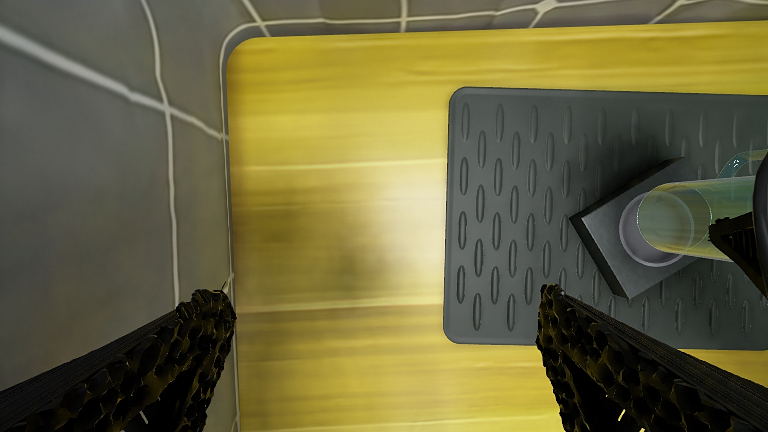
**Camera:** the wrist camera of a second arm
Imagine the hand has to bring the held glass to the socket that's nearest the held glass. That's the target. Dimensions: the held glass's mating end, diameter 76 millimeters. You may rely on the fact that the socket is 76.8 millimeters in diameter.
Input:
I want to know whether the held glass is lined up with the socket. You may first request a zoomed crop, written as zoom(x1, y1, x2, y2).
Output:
zoom(560, 130, 750, 320)
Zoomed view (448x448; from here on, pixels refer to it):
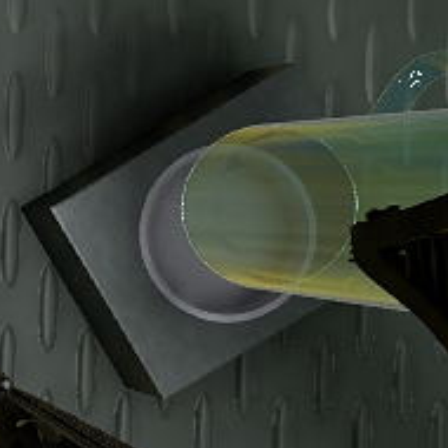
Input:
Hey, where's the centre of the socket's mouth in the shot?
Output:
[228, 232]
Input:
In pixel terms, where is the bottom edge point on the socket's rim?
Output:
[225, 314]
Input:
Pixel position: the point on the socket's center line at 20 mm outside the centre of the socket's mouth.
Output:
[265, 234]
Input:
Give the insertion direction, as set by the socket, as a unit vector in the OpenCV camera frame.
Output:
[-0.01, 0.00, 1.00]
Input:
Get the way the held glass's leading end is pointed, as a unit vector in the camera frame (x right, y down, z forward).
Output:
[0.09, -0.02, 1.00]
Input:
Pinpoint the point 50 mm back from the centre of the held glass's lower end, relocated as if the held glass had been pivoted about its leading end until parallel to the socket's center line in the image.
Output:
[378, 208]
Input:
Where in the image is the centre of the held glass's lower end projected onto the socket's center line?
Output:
[241, 233]
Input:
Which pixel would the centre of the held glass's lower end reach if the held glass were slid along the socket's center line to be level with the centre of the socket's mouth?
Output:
[254, 206]
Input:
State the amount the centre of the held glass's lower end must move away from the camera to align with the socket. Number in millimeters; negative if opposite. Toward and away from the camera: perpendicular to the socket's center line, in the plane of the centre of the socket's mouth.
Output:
-12
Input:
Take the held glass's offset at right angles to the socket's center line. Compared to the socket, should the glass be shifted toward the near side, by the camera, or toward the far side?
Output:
Toward the near side, 12 mm.
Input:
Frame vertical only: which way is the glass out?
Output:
Toward the top
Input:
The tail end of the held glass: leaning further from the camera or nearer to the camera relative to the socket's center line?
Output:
nearer
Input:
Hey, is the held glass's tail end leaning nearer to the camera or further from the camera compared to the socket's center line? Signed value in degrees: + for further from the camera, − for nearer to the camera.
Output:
-6
